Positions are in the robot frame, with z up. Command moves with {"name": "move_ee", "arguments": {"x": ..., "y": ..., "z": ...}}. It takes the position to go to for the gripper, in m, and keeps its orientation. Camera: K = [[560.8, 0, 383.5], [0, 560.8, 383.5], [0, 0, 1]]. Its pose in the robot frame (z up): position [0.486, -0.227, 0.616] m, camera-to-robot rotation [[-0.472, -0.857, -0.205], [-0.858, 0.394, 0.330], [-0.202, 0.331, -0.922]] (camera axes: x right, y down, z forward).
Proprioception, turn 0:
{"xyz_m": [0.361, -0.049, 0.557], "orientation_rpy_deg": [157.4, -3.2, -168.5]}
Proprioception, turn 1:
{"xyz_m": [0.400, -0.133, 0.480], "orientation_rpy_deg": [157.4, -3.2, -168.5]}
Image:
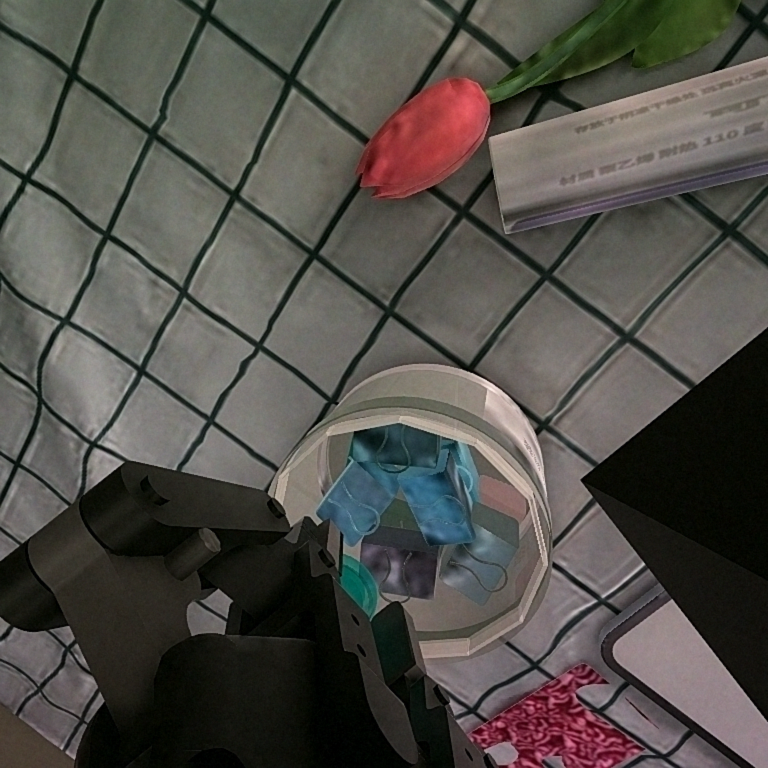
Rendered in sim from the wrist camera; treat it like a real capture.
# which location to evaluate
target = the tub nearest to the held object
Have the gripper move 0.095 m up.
{"name": "move_ee", "arguments": {"x": 0.400, "y": -0.133, "z": 0.575}}
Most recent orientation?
[157.4, -3.2, -168.5]
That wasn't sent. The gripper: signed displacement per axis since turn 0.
[0.039, -0.084, -0.077]
